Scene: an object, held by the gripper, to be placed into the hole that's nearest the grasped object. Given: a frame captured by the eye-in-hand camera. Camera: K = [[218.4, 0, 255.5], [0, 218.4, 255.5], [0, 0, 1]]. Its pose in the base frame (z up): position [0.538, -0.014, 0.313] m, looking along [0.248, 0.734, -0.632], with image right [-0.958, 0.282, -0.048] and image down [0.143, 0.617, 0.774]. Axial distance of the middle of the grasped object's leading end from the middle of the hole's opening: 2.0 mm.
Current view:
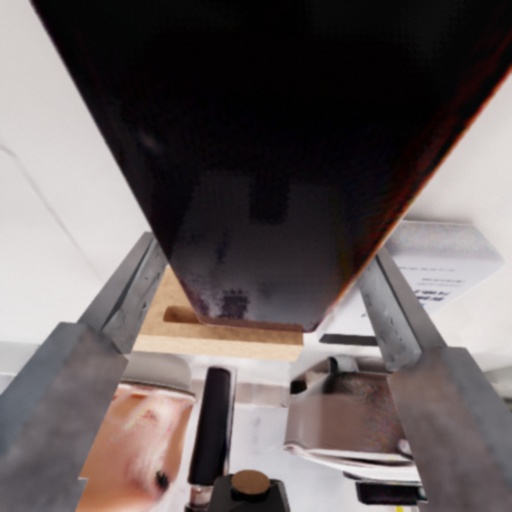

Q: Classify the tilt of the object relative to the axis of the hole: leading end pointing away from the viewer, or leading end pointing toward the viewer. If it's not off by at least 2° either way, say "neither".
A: away
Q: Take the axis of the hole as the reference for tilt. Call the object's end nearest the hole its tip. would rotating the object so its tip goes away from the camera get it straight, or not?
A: no
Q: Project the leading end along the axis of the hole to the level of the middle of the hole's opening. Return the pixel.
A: (258, 325)
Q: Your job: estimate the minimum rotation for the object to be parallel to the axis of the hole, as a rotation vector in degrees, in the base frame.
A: [2, -1, 1]
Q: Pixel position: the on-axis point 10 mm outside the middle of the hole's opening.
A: (219, 310)
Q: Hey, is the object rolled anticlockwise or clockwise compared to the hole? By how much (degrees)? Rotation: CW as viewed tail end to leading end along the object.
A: clockwise, 1°
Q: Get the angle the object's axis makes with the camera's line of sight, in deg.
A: 19°
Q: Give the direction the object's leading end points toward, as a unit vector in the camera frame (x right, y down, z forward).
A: [-0.02, 0.60, 0.80]
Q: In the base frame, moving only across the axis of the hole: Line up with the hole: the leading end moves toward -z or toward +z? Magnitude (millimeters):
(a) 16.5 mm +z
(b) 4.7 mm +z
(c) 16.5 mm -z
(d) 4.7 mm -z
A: d
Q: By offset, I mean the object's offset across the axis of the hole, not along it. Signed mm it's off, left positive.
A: -24.8 mm
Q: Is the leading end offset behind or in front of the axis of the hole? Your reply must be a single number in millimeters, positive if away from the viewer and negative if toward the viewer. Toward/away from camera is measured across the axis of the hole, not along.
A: -10.3
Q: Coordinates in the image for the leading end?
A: (258, 324)
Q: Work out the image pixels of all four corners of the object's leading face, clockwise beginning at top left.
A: (209, 314), (308, 322), (309, 334), (207, 326)
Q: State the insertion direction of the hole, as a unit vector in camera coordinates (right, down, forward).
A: [-0.01, 0.63, 0.77]
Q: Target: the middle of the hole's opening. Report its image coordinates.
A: (221, 316)
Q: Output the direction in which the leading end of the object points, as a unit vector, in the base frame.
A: [0.30, 0.95, -0.05]
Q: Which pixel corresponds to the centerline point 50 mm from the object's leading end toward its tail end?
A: (261, 289)
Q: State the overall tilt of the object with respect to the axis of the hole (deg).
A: 3°
